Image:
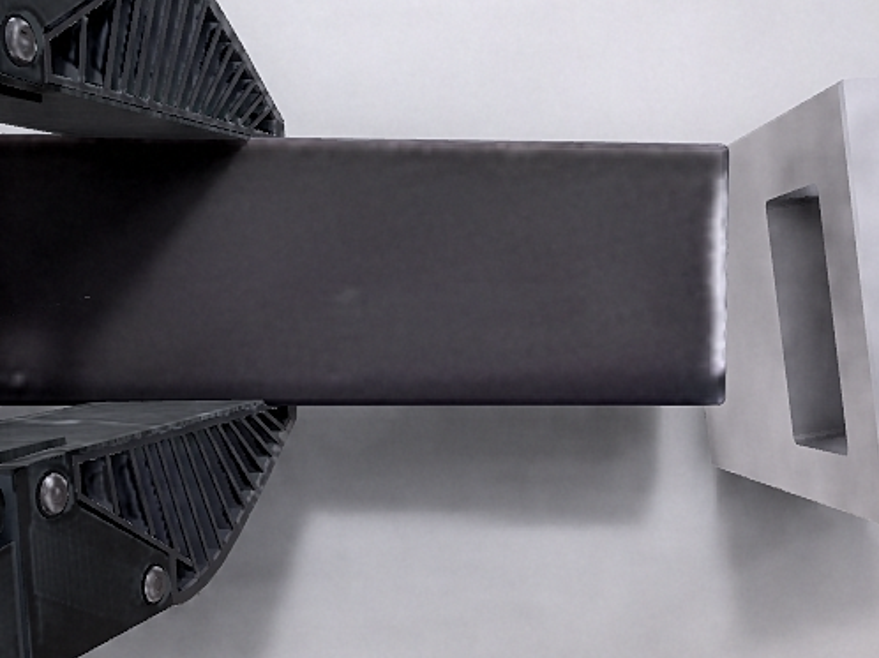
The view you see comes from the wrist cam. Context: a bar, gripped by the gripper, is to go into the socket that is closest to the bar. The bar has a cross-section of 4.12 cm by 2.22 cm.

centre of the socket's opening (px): (804, 322)
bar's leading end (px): (721, 275)
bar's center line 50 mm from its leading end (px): (417, 273)
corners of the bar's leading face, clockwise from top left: (716, 154), (730, 142), (726, 407), (713, 389)
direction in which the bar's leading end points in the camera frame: [1.00, 0.00, 0.06]
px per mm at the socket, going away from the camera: 2.2
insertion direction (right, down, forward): [0.96, -0.15, 0.25]
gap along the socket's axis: 12.1 mm
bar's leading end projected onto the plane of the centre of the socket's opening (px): (789, 266)
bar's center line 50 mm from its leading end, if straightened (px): (417, 313)
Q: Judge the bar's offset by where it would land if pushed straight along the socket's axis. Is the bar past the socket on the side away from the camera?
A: Yes
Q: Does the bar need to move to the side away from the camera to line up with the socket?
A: No
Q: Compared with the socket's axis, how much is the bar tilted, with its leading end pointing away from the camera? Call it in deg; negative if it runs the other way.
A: -11
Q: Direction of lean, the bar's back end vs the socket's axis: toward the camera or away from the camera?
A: away
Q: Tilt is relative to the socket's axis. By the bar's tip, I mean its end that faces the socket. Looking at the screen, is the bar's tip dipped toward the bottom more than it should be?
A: Yes
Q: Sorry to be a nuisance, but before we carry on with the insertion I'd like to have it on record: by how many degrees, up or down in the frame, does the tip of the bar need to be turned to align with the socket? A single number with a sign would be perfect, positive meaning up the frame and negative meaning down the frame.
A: +8°
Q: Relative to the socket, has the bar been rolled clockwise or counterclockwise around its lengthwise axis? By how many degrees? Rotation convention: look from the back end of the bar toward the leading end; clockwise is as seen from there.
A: clockwise, 4°
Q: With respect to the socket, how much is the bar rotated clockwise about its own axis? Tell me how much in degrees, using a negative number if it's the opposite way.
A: 4
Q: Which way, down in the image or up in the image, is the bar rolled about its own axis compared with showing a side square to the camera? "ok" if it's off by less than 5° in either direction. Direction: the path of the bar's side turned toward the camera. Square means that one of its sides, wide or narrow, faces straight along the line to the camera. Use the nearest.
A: ok
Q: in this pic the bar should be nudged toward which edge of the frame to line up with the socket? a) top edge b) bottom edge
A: b
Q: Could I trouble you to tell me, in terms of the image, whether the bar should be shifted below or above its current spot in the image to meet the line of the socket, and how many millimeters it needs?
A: Below, 9.6 mm
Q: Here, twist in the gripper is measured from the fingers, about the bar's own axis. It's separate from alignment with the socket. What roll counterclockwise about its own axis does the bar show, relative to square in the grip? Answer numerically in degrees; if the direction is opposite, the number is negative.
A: -1
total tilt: 14°
